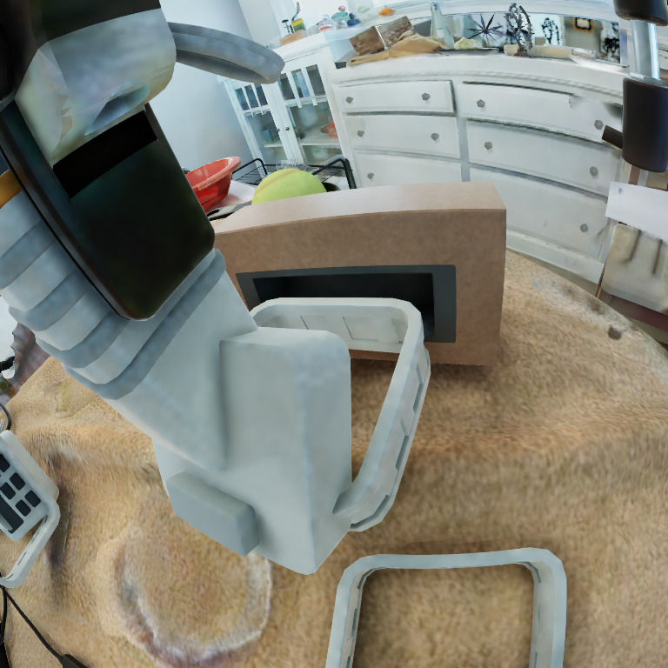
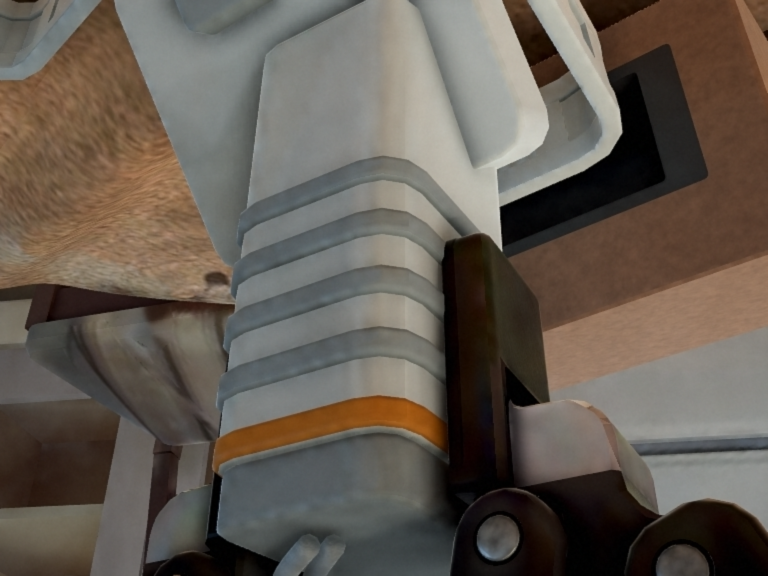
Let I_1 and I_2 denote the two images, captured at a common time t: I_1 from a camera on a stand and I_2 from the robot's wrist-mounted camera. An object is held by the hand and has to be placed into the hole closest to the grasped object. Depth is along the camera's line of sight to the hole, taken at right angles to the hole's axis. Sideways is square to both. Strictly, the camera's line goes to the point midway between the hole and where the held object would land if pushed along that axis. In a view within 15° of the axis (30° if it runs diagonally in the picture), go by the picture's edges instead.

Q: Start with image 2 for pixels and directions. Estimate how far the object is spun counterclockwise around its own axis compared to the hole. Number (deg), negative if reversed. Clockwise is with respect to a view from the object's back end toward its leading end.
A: +4
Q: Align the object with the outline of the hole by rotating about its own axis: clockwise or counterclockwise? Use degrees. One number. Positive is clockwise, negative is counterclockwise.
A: +4
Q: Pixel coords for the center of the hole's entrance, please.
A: x=500, y=191
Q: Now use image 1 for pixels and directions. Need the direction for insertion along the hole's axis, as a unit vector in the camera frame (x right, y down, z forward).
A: [0.32, -0.61, 0.73]
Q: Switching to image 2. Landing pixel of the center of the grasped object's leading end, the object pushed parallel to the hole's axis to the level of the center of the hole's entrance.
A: x=490, y=179
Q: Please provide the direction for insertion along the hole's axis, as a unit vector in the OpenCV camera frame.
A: [0.60, 0.27, 0.76]
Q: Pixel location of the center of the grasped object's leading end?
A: x=479, y=172
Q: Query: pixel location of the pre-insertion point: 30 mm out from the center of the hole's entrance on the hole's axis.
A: x=431, y=143
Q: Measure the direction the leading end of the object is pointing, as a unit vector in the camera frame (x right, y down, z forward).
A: [0.53, 0.46, 0.71]
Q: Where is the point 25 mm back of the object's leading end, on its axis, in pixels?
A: x=428, y=110
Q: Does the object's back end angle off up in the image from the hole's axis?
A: Yes
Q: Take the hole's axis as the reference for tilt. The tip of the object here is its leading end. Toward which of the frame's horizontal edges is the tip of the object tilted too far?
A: Toward the bottom edge
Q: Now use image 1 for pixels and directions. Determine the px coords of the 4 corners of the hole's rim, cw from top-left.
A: x=252, y=278, x=432, y=272, x=435, y=336, x=271, y=330
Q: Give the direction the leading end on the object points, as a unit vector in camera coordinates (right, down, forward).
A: [0.36, -0.74, 0.57]
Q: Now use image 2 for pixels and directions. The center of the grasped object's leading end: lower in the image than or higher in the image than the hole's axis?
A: Higher
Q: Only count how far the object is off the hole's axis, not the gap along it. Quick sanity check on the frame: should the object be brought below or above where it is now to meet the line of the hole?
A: Below
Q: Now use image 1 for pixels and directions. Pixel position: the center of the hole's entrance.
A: x=339, y=305
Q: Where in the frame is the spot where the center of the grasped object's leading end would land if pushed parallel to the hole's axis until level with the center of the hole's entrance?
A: x=345, y=313
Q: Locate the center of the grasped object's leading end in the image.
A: x=342, y=320
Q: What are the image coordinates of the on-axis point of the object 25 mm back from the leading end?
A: x=318, y=369
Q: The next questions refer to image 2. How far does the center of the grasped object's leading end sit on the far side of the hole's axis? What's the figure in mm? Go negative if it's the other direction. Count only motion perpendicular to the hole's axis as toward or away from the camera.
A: +4.5
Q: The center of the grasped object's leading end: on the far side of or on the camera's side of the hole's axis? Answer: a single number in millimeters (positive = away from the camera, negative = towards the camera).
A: +4.5
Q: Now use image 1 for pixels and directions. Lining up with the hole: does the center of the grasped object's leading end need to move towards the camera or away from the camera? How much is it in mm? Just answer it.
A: Towards, 2.3 mm
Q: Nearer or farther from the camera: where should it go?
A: nearer
